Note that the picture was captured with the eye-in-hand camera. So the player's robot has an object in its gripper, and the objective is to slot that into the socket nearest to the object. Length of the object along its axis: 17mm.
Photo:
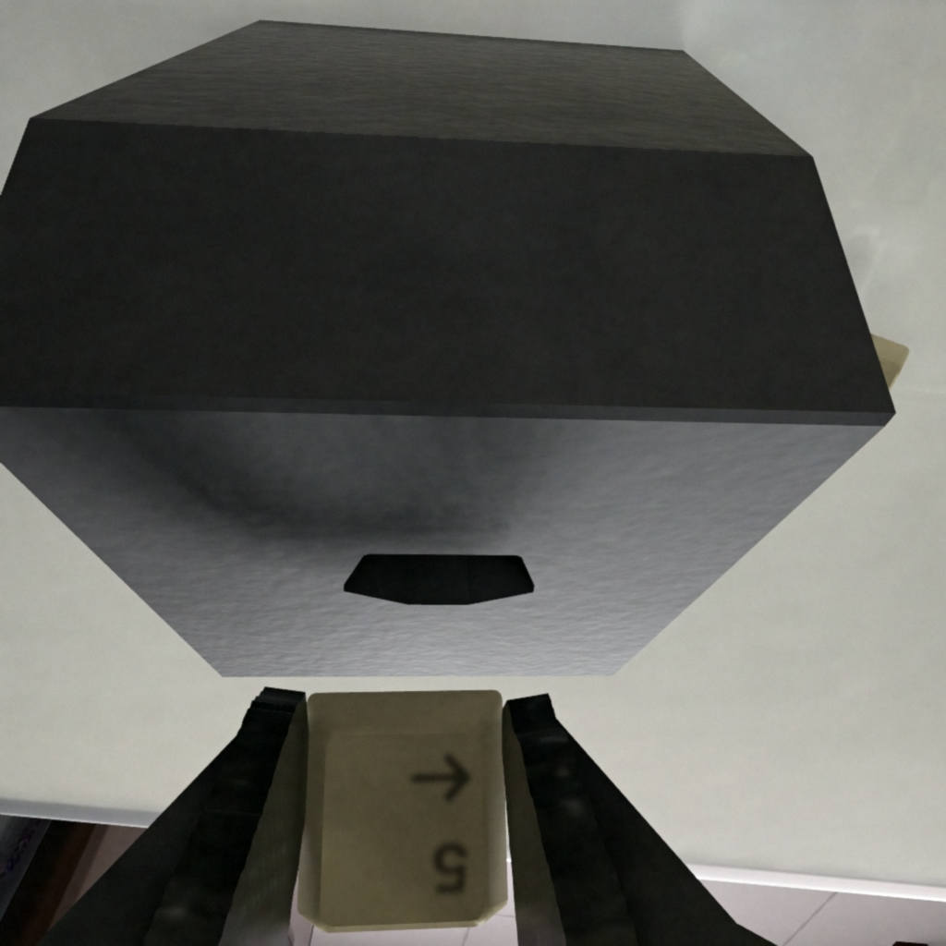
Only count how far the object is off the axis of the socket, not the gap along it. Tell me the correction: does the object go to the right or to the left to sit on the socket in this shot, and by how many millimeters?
To the right, 3.0 millimeters
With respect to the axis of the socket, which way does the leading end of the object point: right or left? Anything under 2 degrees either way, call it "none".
none
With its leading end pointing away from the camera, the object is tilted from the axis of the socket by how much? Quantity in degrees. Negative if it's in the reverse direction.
-9
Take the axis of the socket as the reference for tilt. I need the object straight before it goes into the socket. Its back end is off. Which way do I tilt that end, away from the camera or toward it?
Toward the camera.
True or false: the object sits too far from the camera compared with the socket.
False
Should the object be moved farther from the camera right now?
Yes
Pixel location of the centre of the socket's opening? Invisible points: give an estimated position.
(440, 582)
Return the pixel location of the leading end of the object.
(405, 689)
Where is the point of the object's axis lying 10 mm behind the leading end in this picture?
(404, 818)
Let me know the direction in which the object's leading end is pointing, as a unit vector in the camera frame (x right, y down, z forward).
[-0.02, -0.95, 0.32]
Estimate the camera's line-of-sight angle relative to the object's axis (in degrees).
88
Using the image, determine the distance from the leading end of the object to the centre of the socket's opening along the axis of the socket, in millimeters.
10.2
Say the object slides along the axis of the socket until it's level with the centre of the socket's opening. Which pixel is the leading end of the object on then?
(408, 575)
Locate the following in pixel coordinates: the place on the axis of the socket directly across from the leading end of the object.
(440, 693)
